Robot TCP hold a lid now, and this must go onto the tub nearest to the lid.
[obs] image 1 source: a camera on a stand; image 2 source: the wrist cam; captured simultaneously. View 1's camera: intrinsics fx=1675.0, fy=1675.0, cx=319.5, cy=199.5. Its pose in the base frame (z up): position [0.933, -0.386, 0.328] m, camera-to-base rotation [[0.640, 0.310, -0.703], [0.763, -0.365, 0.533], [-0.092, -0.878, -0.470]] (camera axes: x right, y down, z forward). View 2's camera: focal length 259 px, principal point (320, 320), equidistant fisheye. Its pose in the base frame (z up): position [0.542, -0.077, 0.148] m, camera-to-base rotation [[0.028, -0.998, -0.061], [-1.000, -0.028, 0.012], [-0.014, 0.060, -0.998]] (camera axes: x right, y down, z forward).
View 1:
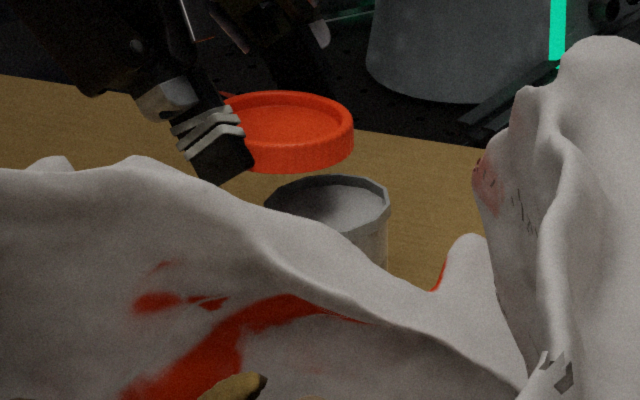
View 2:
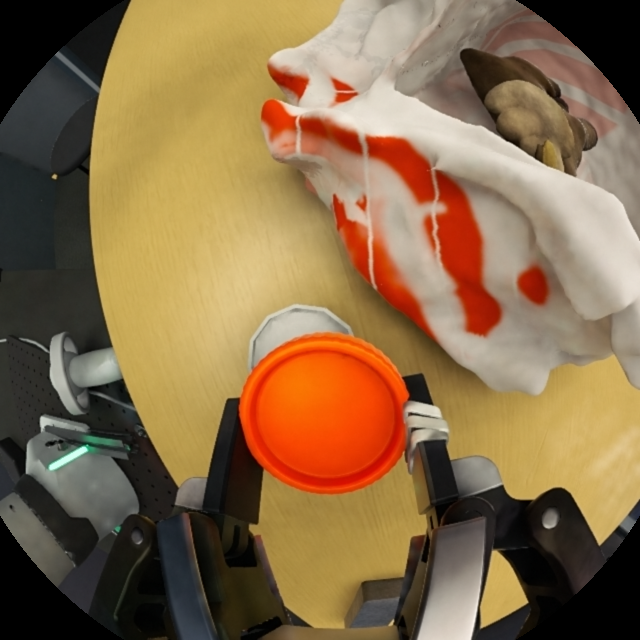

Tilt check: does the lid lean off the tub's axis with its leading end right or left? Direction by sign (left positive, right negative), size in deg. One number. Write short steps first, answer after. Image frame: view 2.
Leading end at (326, 413)
10 mm back along its center line: (322, 426)
If it were straight, that would be at (326, 428)
The difference has a component of 4.2 px left
At about 3.61 px/mm, that's 4.2 / 3.61 = 1.2 mm
Its back end leans asin(1.2 / 10) = 7° that way, so its leading end points right
Final answer: -7

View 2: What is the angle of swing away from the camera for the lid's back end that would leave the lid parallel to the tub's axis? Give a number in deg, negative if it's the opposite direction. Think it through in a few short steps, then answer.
If it were straight, the lid would be seen about 24° from end-on
It's seen about 23° from end-on
Its back end leans 24 - 23 = 1° towards the camera, so its leading end points away from the camera
Final answer: 1

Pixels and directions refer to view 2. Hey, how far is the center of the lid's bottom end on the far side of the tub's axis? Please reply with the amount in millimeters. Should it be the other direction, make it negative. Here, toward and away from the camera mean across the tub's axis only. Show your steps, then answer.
View 2: leading end at (326, 413), tub at (303, 362)
View 1: leading end at (279, 143), tub at (326, 203)
Let g be the gap along the axis, d the offset away from view 2's camera, and s the offset to the right in view 2
s ≈ 10.1 mm
In view 2 it looks 13.0 mm out along the axis: 0.24 g + 0.95 d - 0.21 s = 13.0
In view 1 it looks 22.1 mm out along the axis: 0.88 g + 0.4 d - 0.25 s = 22.1
Solving: g = 23.4 mm, d = 10.0 mm
Final answer: 10.0

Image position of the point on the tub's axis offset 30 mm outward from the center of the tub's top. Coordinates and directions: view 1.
(318, 126)

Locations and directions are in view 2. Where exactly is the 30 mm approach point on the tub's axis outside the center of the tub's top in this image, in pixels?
(295, 386)

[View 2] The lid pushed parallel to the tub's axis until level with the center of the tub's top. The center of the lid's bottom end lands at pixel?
(325, 389)

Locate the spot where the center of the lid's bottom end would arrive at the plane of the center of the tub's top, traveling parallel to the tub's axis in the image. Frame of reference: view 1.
(286, 202)
